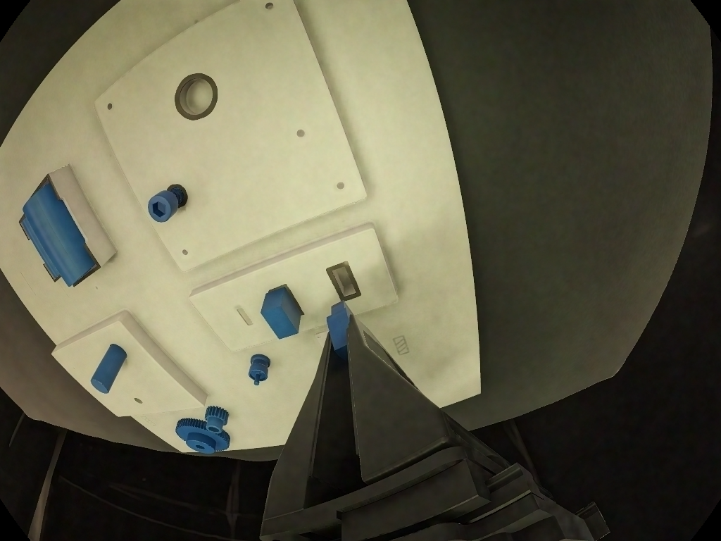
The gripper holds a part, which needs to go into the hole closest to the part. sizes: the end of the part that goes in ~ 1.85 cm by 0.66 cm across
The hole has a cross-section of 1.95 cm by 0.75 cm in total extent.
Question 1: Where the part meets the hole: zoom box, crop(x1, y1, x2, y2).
crop(290, 240, 400, 350)
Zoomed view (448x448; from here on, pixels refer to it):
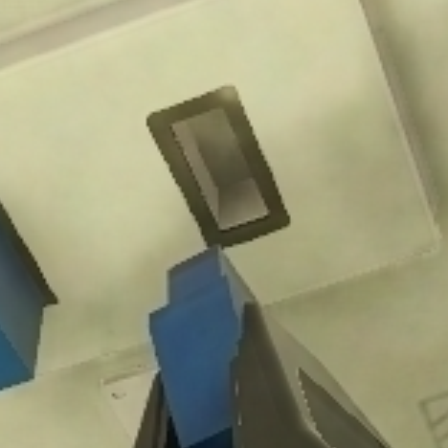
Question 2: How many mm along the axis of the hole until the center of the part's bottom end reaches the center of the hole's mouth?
28.9 mm
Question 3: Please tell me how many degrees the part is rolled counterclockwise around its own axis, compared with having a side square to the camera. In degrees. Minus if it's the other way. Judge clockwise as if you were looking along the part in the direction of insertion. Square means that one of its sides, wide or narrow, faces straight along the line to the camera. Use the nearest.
26
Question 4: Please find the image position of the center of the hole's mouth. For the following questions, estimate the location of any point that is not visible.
[221, 172]
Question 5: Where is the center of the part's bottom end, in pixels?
[234, 315]
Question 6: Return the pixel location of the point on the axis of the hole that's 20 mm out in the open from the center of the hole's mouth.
[231, 267]
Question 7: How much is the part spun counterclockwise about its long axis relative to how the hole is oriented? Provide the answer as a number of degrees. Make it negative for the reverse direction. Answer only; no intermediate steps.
10
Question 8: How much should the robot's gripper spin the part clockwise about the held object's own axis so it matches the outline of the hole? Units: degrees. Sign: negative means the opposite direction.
10
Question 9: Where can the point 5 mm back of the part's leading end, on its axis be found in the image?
[236, 340]
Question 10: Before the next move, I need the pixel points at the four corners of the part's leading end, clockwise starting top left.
[166, 269], [217, 242], [298, 358], [250, 382]
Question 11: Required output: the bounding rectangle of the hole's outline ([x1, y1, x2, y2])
[168, 105, 271, 235]
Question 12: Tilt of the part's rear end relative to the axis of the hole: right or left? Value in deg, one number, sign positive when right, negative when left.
-1
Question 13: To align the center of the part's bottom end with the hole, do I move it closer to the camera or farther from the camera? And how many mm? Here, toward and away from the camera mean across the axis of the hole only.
Farther, 0.2 mm
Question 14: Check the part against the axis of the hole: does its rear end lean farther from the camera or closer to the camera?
Closer
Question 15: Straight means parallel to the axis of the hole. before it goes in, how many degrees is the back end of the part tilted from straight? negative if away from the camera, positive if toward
+8°
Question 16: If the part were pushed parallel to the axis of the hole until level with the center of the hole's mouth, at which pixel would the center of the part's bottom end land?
[219, 171]
